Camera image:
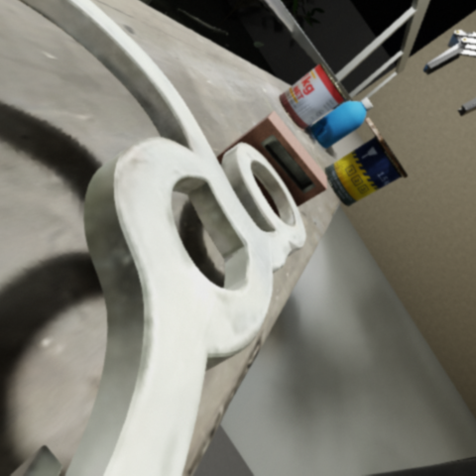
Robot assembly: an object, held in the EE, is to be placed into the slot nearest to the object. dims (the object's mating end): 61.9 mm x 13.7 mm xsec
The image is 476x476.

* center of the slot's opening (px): (289, 165)
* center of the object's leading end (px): (277, 184)
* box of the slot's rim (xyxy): [263, 138, 313, 190]
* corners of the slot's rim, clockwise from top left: (263, 146), (275, 138), (313, 183), (302, 190)
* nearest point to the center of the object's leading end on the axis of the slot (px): (288, 169)
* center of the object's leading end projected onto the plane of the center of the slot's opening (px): (278, 180)
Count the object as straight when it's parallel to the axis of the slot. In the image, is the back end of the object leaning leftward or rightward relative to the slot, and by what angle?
Leftward, 9°
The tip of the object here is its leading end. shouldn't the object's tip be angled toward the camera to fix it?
yes
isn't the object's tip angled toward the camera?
no
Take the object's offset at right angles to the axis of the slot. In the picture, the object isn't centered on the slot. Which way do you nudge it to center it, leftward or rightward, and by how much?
Rightward, 5.4 mm
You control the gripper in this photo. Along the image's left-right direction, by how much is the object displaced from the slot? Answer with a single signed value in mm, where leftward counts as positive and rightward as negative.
+5.4 mm
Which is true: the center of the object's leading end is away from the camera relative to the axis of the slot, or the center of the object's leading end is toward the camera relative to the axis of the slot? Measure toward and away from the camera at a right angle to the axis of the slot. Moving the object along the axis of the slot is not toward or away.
away
